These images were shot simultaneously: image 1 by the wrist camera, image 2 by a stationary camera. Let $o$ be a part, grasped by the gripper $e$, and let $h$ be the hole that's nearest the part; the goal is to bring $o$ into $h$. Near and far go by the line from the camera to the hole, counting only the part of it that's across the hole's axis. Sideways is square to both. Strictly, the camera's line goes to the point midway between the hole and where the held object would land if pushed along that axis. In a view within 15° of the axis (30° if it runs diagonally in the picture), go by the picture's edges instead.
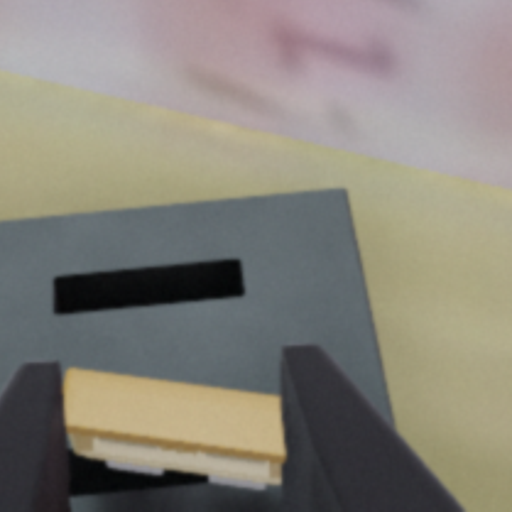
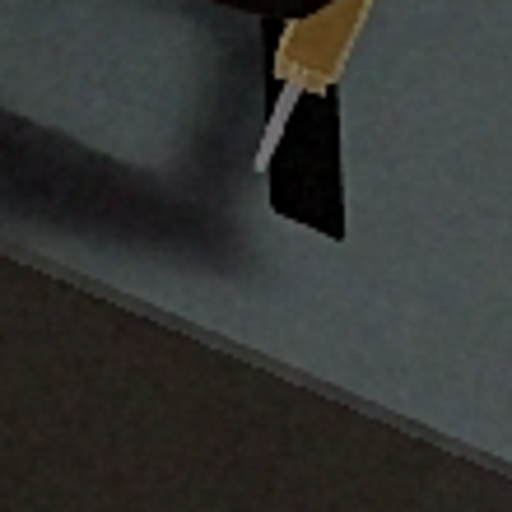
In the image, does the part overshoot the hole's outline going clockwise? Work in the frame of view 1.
Yes.

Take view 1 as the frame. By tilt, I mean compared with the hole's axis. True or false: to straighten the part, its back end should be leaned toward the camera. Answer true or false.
false

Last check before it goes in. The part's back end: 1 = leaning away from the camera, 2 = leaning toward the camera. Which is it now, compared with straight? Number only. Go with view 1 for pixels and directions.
2

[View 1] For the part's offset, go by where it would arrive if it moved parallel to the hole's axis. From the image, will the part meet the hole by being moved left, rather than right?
Yes

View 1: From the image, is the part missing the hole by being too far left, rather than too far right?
No

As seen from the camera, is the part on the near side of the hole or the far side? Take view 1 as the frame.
near

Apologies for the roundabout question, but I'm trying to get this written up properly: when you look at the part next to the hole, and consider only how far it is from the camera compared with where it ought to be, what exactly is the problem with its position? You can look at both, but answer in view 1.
It's too close to the camera

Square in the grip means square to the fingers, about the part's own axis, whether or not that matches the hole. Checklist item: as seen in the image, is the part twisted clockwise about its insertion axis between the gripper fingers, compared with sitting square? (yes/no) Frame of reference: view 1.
Yes

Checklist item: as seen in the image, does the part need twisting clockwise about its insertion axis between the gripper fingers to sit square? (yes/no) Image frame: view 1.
No
